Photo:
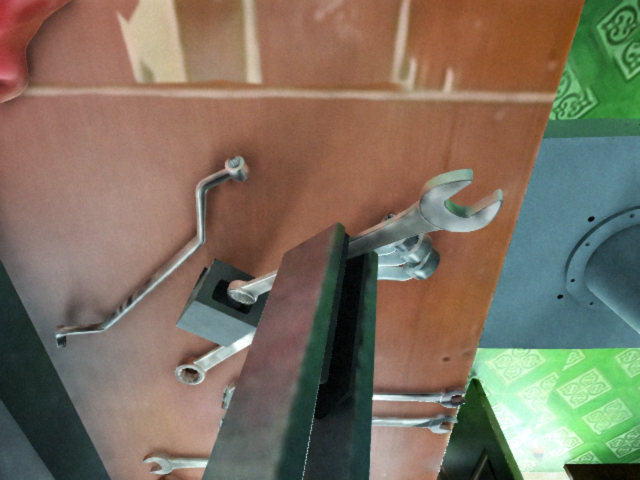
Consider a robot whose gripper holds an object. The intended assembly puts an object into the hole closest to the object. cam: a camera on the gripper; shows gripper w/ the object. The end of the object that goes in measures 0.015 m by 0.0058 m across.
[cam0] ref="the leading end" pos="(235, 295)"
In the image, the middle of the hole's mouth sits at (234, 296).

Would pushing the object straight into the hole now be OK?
No. Swing the object's back end 13° left, pivoting on its leading end. Then push it straight in.
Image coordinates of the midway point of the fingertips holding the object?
(329, 254)
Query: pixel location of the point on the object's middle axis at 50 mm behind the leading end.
(296, 270)
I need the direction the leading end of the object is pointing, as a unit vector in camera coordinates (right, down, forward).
[-0.66, 0.31, 0.68]
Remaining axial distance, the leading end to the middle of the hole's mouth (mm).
1.5 mm
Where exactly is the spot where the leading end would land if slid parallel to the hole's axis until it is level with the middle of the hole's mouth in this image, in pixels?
(234, 296)
